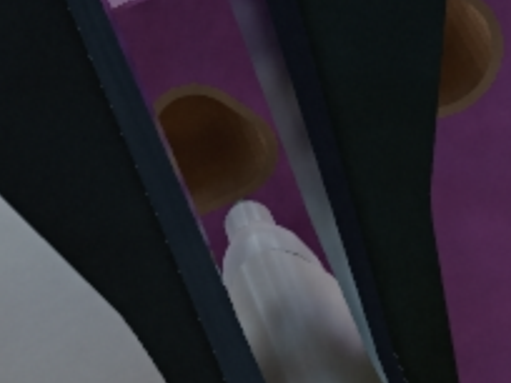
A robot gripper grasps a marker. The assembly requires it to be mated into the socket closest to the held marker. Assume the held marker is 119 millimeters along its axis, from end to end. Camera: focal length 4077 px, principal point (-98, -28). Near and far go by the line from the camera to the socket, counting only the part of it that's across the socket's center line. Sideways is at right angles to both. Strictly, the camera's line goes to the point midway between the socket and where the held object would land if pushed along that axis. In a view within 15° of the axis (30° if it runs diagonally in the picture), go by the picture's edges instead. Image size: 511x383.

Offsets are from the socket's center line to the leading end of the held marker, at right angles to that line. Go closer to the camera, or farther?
Closer.

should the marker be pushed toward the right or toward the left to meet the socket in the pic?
toward the left
